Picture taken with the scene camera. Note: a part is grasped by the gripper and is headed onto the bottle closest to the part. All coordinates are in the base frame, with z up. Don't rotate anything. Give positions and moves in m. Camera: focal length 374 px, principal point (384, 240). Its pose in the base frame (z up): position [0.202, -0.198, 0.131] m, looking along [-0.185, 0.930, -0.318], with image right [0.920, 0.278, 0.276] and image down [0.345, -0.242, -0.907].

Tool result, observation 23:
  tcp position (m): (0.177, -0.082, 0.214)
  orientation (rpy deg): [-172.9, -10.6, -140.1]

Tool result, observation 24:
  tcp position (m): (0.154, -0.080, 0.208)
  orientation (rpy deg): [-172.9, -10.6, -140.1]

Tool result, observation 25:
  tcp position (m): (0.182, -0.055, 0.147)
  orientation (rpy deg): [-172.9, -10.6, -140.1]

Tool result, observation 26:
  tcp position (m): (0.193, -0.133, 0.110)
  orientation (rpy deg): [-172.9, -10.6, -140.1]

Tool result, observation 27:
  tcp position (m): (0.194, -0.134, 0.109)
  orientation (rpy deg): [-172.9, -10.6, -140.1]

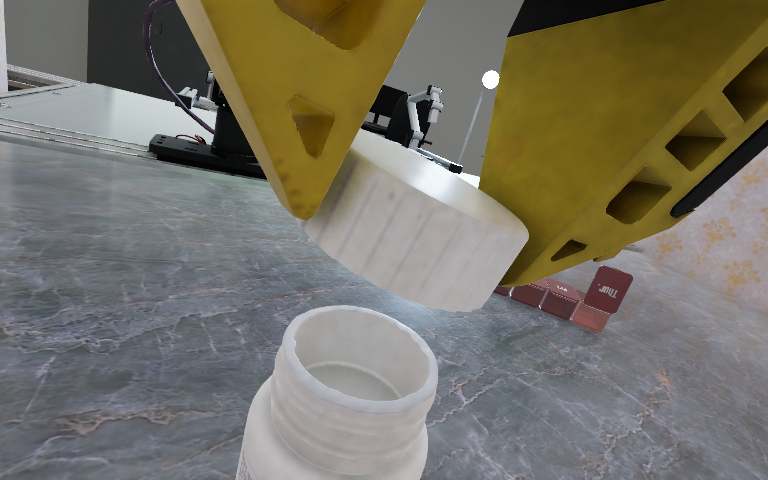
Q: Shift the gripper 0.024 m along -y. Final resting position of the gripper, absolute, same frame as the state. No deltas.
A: (0.194, -0.158, 0.109)

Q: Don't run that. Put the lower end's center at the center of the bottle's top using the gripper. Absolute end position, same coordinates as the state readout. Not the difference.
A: (0.194, -0.131, 0.082)

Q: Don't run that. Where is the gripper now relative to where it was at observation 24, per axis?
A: (0.040, -0.054, -0.099)
